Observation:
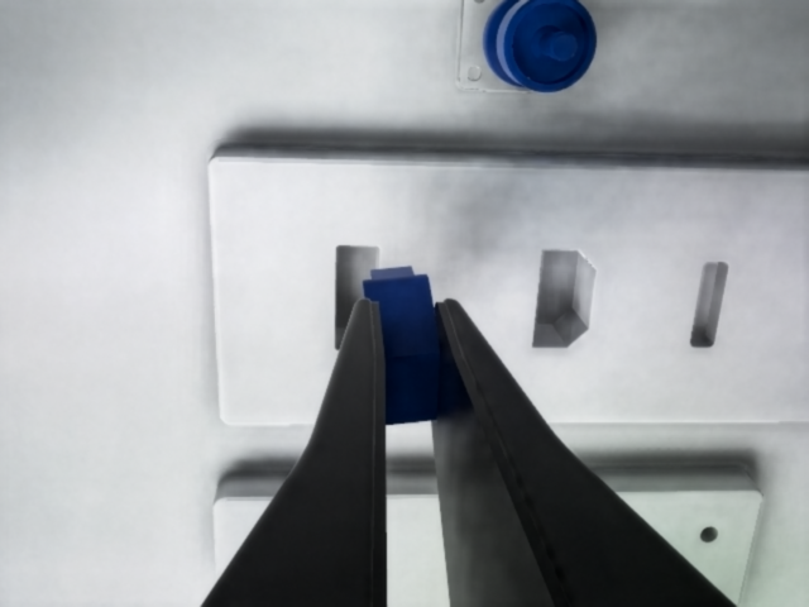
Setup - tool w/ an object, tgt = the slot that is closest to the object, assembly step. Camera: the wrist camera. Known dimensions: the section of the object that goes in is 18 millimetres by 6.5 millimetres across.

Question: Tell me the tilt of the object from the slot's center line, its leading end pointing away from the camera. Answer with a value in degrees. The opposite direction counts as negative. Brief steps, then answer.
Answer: If it were straight, the object would be seen about 22° from end-on
It's seen about 20° from end-on
Its tail end leans 22 - 20 = 2° towards the camera, so its leading end points away from the camera
Final answer: 2
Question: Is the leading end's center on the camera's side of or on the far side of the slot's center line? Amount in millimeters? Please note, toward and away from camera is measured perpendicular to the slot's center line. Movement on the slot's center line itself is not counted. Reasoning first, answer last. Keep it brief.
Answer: Leading end at [395, 321], slot at [357, 299]
Gap along the axis ≈ 13.8 mm
Pushed straight in, it lands at [390, 292]
Its miss has a component of 2.4 px towards the camera
Scale that way ≈ 5.34 px/mm
Offset = 2.4 / 5.34 = 0.4 mm
Final answer: camera's side, 0.4 mm
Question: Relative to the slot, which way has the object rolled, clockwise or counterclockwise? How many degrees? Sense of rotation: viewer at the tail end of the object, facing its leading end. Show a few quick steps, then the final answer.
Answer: Across its leading end, its midline runs from [375, 324] to [415, 319]
Matched to the slot, that would run from [375, 321] to [416, 322]
So it's rolled about 7° counterclockwise
Final answer: counterclockwise, 7°
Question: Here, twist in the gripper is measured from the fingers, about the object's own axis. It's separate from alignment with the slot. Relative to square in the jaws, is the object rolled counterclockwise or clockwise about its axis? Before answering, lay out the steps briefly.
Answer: Across its leading end, its midline runs from [375, 324] to [415, 319]
Square in the fingers, that would run from [375, 321] to [416, 322]
So it's rolled about 7° counterclockwise
Final answer: counterclockwise
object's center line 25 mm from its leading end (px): [409, 386]
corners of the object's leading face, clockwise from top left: [370, 269], [411, 265], [420, 371], [380, 375]
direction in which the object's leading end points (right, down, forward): [-0.08, -0.31, 0.95]
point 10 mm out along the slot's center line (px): [358, 320]
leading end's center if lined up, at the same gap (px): [359, 329]
